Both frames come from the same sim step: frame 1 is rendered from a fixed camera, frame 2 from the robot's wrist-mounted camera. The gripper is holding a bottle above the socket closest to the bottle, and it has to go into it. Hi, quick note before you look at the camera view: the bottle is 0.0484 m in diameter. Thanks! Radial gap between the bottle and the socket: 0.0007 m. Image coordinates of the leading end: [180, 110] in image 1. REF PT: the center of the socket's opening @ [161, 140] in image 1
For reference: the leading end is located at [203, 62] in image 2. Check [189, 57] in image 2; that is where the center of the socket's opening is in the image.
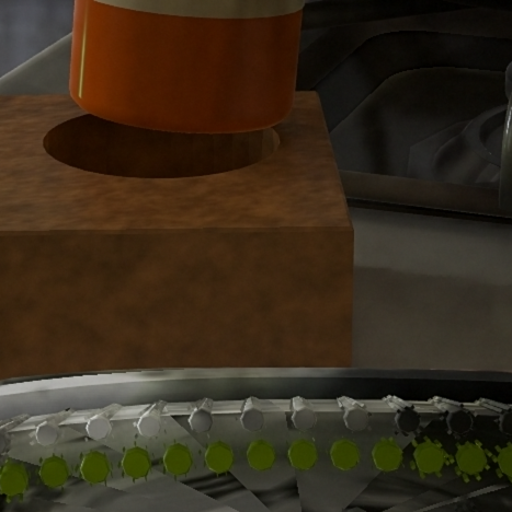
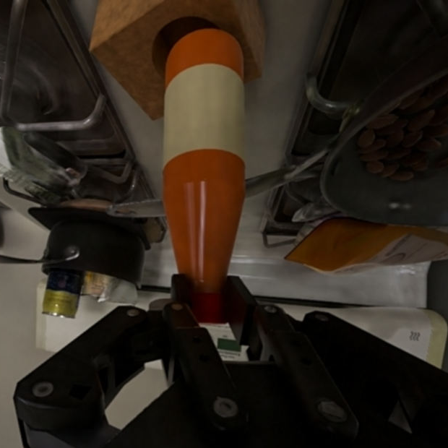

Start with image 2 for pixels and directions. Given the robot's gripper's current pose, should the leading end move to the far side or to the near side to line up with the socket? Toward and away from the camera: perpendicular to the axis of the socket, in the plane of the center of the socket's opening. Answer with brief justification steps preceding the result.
Image 2: leading end at [203, 62], socket at [189, 57]
Image 1: leading end at [180, 110], socket at [161, 140]
Let g be the gap along the axis, d the offset away from image 2's camera, and s the offset to the right in image 2
s ≈ 9.1 mm
In image 2 it looks 1.7 mm out along the axis: 0.68 g + 0.74 d - 0.02 s = 1.7
In image 1 it looks 6.3 mm out along the axis: 0.95 g - 0.17 d + 0.26 s = 6.3
Solving: g = 3.9 mm, d = -1.1 mm
Answer: far side
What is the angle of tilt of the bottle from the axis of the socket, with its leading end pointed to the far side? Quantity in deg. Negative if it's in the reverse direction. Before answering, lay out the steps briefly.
Leading end at [203, 62]
50 mm back along its center line: [203, 134]
If it were straight, that would be at [194, 132]
The difference has a component of 1.6 px to the far side
At about 1.13 px/mm, that's 1.6 / 1.13 = 1.4 mm
Its tail end leans asin(1.4 / 50) = 2° that way, so its leading end points to the near side
Answer: -2
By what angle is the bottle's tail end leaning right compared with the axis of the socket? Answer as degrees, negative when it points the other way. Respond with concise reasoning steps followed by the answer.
Leading end at [203, 62]
50 mm back along its center line: [203, 134]
If it were straight, that would be at [194, 132]
The difference has a component of 8.8 px right
At about 1.64 px/mm, that's 8.8 / 1.64 = 5.4 mm
Its tail end leans asin(5.4 / 50) = 6° that way, so its leading end points left
Answer: 6
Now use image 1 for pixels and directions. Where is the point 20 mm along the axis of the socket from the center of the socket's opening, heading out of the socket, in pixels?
[160, 48]
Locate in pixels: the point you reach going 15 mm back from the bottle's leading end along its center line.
[185, 41]
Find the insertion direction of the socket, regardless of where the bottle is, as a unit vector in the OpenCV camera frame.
[0.01, 0.93, 0.37]
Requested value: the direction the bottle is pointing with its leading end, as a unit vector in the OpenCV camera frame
[-0.07, 0.95, 0.30]
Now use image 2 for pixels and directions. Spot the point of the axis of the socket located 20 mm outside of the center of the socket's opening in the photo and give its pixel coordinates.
[186, 84]
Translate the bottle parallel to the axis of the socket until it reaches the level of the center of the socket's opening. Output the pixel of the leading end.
[204, 57]
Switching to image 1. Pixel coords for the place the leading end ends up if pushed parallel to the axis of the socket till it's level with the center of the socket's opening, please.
[180, 128]
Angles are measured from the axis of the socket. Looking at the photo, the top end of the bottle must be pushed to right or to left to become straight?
left
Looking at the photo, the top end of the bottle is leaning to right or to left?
right
